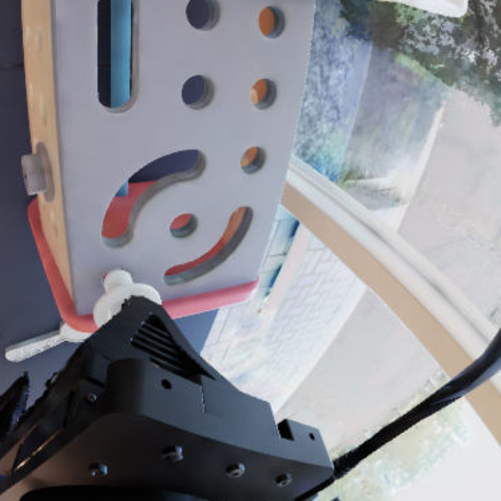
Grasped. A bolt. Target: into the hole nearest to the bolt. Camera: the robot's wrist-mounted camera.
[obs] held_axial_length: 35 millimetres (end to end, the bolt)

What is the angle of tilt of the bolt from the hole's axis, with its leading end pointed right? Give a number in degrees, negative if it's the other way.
0.0
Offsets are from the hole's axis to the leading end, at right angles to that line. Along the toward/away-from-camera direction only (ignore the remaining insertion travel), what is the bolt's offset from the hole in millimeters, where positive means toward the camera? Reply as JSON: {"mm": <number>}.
{"mm": 1.8}
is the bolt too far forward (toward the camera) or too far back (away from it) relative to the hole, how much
too far forward, 1.8 mm
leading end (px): (116, 278)
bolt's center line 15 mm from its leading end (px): (123, 297)
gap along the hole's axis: 0.6 mm
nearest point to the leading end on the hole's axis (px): (116, 280)
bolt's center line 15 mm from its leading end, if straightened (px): (123, 297)
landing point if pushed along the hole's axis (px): (116, 277)
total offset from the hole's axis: 1.8 mm
